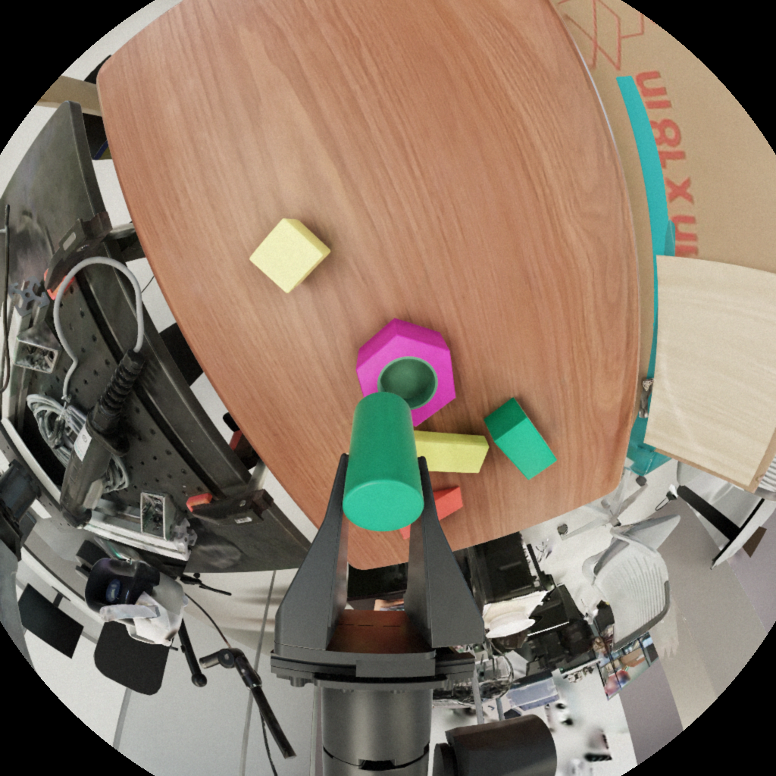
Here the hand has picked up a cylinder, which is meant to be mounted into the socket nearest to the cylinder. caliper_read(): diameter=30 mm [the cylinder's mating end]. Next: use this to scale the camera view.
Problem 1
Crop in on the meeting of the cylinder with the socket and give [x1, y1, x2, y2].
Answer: [270, 320, 520, 570]
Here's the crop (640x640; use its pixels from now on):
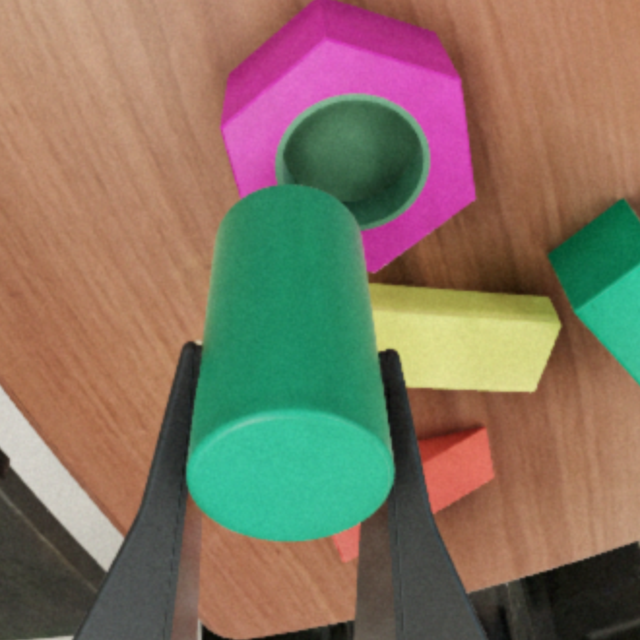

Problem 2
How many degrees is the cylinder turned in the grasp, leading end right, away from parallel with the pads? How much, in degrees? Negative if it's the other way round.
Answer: -1

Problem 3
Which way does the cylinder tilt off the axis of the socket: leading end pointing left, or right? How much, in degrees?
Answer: 0°

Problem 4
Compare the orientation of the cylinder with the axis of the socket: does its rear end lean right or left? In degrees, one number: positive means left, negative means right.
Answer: 0

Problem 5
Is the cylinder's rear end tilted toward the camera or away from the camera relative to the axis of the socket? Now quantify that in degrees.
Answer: Toward, 1°

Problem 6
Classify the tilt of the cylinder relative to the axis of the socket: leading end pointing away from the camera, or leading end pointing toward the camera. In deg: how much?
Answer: Away, 1°

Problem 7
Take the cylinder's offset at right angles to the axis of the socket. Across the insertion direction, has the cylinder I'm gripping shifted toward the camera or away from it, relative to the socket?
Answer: It has shifted away from the camera.

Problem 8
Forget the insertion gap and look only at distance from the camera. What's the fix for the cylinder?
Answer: Move it toward the camera.
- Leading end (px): [288, 246]
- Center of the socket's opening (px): [353, 165]
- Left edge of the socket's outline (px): [281, 172]
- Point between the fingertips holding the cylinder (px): [296, 357]
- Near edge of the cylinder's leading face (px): [280, 182]
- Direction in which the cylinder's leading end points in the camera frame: [-0.02, -0.47, 0.88]
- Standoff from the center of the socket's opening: 23.5 mm
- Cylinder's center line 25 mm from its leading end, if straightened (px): [290, 326]
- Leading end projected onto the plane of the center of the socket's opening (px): [287, 188]
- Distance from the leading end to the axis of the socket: 15.8 mm
